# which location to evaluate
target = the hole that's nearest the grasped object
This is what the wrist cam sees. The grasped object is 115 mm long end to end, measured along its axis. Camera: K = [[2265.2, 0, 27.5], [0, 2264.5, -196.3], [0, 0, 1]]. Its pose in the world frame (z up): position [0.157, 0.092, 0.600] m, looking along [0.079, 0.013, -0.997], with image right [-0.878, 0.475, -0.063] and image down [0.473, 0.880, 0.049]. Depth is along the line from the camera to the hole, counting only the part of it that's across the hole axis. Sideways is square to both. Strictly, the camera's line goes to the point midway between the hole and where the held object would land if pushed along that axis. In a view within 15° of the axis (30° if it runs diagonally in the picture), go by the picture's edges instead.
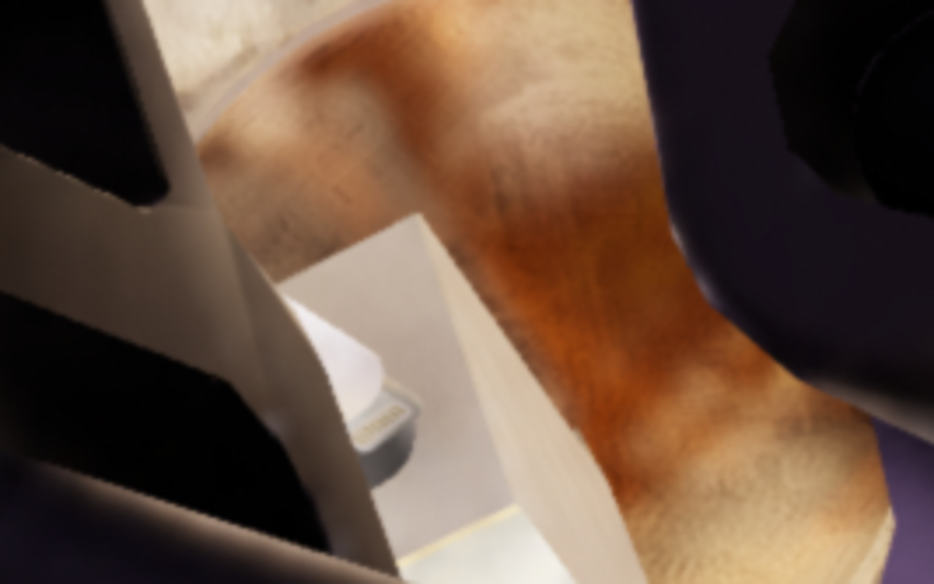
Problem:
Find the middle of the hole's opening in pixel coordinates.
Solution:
[340, 452]

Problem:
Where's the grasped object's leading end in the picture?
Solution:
[395, 428]

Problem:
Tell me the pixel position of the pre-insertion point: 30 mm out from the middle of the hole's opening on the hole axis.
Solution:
[150, 207]

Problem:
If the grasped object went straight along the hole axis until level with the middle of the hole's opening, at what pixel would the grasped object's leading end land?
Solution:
[398, 433]

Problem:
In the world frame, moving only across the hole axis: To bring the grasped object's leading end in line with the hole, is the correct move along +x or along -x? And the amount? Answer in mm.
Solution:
+x, 5 mm

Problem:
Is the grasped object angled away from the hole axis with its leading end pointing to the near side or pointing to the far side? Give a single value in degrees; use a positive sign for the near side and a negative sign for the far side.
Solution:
-3

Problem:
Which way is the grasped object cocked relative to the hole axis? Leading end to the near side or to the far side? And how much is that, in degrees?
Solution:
Far side, 3°

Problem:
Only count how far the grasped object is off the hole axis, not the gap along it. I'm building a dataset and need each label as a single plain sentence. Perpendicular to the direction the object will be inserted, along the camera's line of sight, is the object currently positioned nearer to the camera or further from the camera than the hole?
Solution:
It is positioned nearer to the camera.

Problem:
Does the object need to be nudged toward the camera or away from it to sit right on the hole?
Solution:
Away from it

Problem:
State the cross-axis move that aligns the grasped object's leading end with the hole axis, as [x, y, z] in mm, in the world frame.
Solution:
[4.9, -0.2, -1.4]

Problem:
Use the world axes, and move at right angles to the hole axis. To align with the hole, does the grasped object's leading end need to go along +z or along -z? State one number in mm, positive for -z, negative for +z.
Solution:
1

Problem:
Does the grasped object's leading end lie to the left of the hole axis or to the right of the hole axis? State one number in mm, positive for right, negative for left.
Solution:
5

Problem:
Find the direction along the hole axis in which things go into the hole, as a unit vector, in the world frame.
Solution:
[-0.09, 0.89, -0.44]

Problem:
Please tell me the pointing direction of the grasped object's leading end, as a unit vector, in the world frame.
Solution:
[-0.33, 0.80, -0.51]

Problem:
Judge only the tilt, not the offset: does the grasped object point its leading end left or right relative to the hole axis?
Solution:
Right
